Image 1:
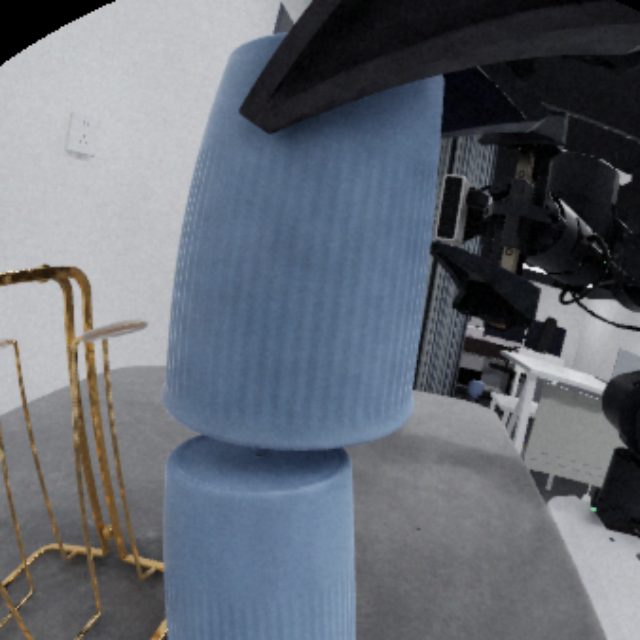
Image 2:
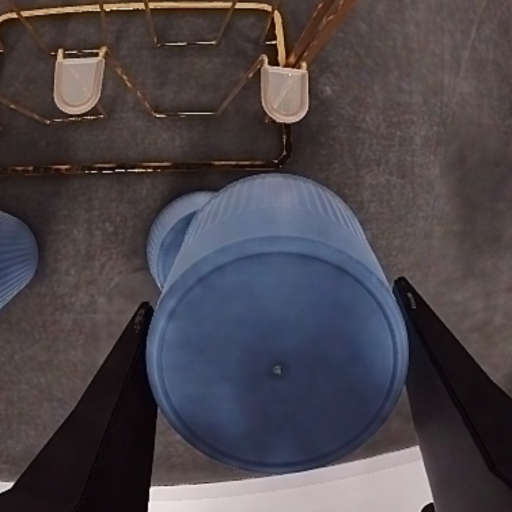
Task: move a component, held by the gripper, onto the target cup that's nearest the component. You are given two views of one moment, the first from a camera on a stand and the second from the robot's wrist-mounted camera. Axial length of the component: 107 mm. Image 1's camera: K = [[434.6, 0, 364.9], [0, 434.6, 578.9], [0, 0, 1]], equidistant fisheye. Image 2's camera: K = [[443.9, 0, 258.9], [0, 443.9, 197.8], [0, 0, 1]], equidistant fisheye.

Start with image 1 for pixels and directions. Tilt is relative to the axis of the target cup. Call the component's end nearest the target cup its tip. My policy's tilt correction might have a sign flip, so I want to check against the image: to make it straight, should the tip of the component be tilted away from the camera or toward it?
The tip should be tilted toward the camera.
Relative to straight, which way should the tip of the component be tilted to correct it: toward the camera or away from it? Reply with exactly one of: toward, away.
toward
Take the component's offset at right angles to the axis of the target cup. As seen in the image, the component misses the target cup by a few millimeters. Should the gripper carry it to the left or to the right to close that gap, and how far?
To the left, 8.5 mm
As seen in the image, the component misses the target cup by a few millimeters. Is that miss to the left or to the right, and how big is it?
To the right, 8.5 mm
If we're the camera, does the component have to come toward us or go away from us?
toward us
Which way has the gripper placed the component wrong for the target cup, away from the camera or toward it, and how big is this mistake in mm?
Away from the camera, 23.0 mm.
